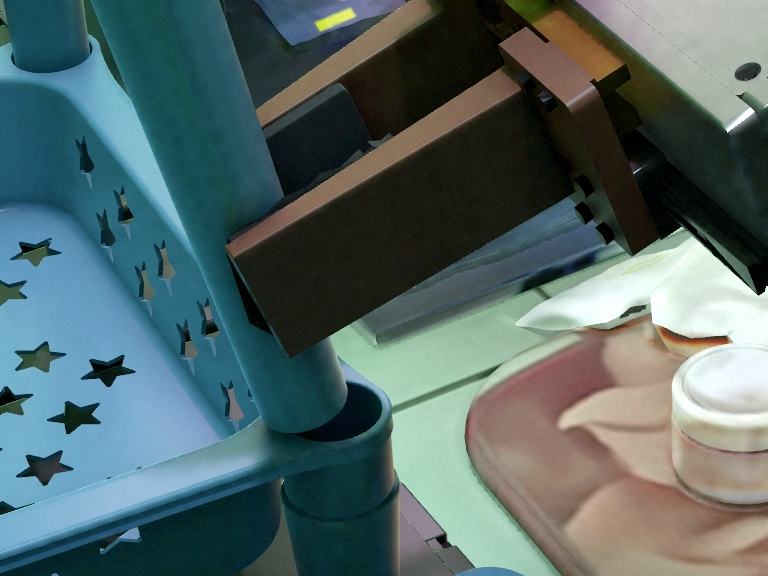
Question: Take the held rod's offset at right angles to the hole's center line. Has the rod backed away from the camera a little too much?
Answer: No

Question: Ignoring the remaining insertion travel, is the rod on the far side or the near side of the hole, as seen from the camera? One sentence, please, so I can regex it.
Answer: It is on the near side.

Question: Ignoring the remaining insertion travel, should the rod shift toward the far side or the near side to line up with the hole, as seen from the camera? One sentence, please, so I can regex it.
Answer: It should shift toward the far side.

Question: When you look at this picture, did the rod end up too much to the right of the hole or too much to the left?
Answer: left

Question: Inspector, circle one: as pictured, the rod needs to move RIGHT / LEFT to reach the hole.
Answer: Right

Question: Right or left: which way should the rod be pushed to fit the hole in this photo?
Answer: It should be pushed to the right.

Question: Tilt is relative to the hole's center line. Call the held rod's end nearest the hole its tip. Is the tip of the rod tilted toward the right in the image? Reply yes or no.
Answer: yes

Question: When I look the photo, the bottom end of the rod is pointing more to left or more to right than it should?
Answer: right

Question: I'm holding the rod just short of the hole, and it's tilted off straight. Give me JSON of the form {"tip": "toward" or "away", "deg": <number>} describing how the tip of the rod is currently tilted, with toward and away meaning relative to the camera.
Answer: {"tip": "away", "deg": 3.4}

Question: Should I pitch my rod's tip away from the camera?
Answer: No.

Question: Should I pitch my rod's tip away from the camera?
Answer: No.
